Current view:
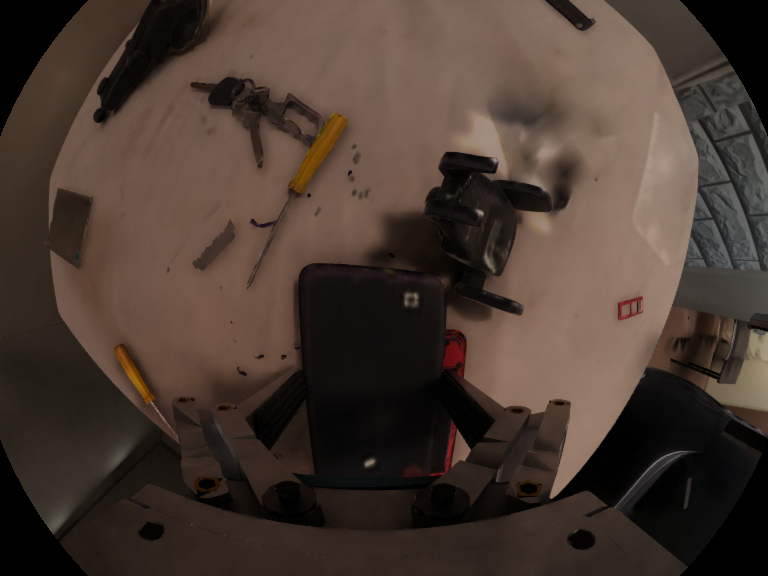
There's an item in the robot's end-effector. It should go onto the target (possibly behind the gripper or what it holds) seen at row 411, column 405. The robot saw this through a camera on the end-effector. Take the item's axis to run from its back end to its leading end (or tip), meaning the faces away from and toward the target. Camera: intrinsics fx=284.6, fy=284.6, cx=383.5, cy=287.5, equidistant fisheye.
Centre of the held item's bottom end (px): [371, 405]
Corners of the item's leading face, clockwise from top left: [298, 263], [448, 266], [427, 495], [316, 493]
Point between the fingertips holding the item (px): [372, 382]
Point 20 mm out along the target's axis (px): [408, 427]
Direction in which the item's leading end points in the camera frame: [-0.02, -0.10, 0.99]
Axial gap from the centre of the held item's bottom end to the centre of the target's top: 14 mm
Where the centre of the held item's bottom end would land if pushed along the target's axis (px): [371, 394]

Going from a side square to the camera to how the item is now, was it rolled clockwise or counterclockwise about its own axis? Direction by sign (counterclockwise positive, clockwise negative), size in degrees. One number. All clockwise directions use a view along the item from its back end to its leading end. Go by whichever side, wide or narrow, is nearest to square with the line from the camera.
1

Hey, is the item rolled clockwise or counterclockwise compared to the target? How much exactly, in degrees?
1 degree clockwise

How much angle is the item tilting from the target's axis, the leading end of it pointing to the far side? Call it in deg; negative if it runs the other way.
0

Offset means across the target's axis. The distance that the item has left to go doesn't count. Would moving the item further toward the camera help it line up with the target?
No

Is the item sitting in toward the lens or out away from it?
in
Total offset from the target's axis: 26 mm
